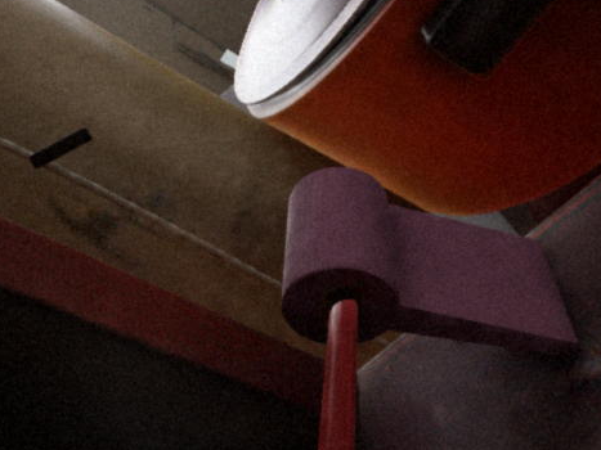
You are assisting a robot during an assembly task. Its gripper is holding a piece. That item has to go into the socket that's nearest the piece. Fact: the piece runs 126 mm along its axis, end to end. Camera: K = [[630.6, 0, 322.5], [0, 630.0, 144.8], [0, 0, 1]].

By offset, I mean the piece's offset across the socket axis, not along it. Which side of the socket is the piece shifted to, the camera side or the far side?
The camera side, 10.7 mm.

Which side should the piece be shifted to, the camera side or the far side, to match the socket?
The far side, 10.7 mm.

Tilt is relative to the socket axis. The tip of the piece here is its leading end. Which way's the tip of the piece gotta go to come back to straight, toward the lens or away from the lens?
Away

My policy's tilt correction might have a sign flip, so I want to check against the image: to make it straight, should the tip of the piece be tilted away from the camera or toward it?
The tip should be tilted away from the camera.

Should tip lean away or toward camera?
away

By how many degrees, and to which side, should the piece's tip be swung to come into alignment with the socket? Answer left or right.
4 degrees, left

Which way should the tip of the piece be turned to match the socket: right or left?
Left

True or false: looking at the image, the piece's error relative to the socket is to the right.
True

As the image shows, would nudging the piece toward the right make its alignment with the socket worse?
Yes
